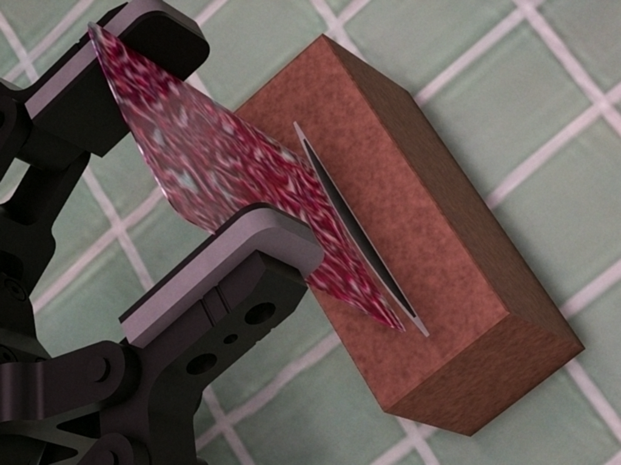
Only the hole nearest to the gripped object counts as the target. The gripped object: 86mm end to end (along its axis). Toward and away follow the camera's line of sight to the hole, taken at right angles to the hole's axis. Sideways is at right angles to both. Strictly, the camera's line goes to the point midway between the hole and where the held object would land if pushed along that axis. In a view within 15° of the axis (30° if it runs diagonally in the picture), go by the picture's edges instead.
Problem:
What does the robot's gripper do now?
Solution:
Swing the gripped object's tail end 3 deg toward the bottom of the picture and 5 deg toward the viewer, pivoting on its leading end. Move the gripped object 0.41 cm toward the top of the picture and 0.71 cm away from the viewer. Then guide it straight in.

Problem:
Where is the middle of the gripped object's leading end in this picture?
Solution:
(356, 247)

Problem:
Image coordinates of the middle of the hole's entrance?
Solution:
(353, 227)

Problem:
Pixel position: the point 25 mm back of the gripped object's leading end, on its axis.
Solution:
(298, 214)

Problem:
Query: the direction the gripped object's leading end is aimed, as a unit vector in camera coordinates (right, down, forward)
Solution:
[0.54, 0.31, 0.78]

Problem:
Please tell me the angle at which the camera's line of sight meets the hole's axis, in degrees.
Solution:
32

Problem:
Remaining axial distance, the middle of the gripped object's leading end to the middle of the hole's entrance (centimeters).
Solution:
0.63 cm
